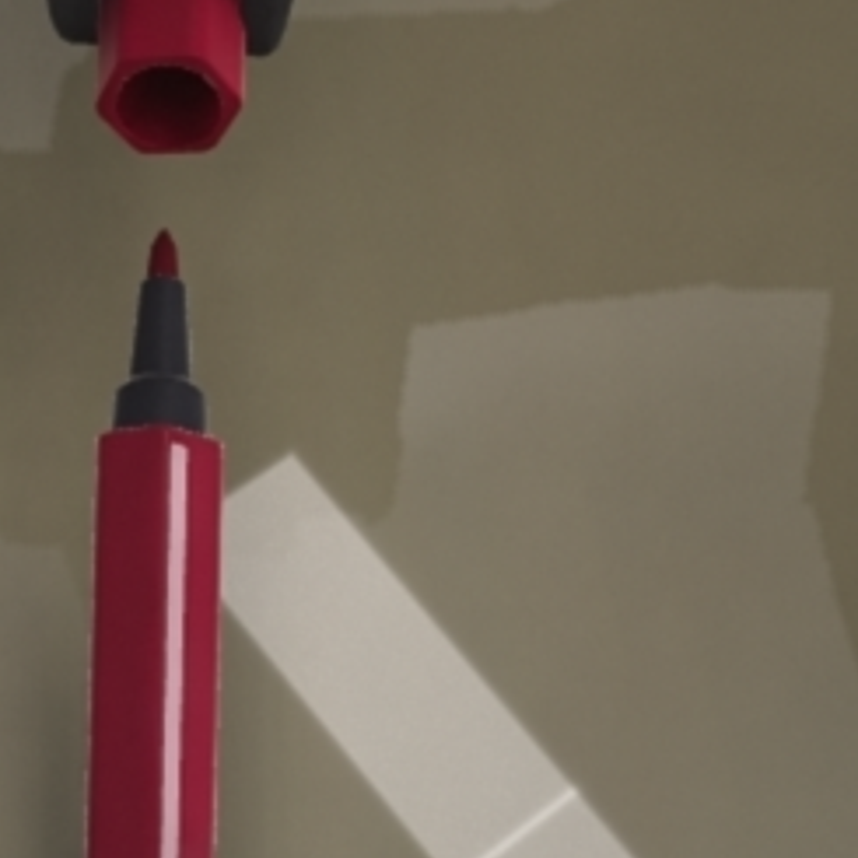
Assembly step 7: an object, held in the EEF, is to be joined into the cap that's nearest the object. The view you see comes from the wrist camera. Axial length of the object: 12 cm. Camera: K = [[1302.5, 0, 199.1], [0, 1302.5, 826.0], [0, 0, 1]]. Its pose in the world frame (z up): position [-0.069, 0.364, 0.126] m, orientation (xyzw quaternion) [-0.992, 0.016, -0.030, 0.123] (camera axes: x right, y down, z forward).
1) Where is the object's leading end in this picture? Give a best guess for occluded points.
(164, 228)

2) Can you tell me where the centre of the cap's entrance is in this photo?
(168, 108)

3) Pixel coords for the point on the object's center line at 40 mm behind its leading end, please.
(152, 729)

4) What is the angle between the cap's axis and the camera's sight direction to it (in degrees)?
48°

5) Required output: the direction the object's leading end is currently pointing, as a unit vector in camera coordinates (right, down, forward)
[0.02, -1.00, 0.03]

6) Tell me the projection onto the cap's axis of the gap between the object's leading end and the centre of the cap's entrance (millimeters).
8 mm

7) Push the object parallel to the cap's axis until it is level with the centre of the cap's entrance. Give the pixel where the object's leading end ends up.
(167, 145)

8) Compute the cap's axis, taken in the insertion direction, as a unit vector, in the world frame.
[0.07, 1.00, 0.03]

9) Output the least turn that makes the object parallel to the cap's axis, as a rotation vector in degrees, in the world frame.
[-11, 1, -1]

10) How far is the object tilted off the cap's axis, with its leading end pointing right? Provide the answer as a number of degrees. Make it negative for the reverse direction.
-1

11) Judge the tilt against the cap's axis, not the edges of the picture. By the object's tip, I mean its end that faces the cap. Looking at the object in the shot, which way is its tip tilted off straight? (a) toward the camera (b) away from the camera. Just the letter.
a

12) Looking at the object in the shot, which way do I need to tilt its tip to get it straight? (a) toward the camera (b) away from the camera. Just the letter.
b

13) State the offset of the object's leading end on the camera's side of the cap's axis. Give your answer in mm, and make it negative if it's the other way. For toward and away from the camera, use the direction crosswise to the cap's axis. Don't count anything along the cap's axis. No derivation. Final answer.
-4

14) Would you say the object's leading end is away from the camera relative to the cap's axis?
Yes

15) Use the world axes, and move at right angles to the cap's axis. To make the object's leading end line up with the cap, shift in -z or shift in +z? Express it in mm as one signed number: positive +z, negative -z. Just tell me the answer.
4
